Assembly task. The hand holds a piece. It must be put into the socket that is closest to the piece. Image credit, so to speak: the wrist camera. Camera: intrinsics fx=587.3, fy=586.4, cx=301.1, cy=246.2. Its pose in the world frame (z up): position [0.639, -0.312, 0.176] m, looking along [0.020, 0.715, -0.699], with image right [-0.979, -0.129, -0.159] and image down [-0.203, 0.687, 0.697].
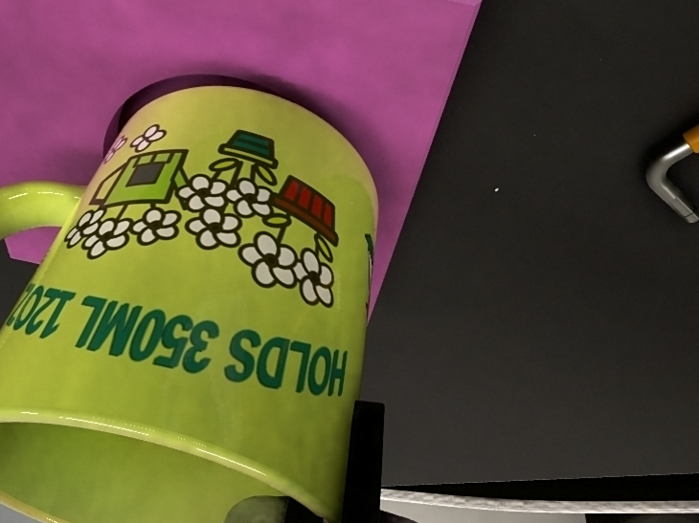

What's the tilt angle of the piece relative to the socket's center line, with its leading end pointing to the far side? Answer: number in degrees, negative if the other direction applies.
-4
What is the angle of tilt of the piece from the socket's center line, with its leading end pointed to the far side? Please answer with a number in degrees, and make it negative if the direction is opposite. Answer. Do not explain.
-4
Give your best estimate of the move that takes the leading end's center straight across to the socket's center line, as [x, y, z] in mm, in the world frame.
[7.9, 6.3, 0.0]
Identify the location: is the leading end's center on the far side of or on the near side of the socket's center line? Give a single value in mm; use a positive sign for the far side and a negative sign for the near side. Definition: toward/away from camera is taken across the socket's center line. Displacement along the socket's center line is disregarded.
-8
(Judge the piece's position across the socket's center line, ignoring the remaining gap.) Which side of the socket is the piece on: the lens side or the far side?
the lens side
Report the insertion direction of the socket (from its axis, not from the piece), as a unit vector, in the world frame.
[0.00, 0.00, -1.00]
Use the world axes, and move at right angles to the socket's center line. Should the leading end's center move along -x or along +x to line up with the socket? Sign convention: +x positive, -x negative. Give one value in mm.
8
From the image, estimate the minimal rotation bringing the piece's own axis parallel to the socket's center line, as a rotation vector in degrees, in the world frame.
[4, 0, 0]
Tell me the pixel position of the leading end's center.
(245,197)
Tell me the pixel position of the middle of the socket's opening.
(227,191)
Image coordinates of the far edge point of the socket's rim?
(199,267)
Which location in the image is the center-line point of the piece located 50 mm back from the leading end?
(202,329)
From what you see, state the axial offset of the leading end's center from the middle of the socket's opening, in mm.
8 mm
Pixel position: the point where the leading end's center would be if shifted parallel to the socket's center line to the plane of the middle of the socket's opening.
(251,181)
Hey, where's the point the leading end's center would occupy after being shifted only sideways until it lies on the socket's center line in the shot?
(221,207)
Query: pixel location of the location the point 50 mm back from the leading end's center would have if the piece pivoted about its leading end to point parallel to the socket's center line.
(202,321)
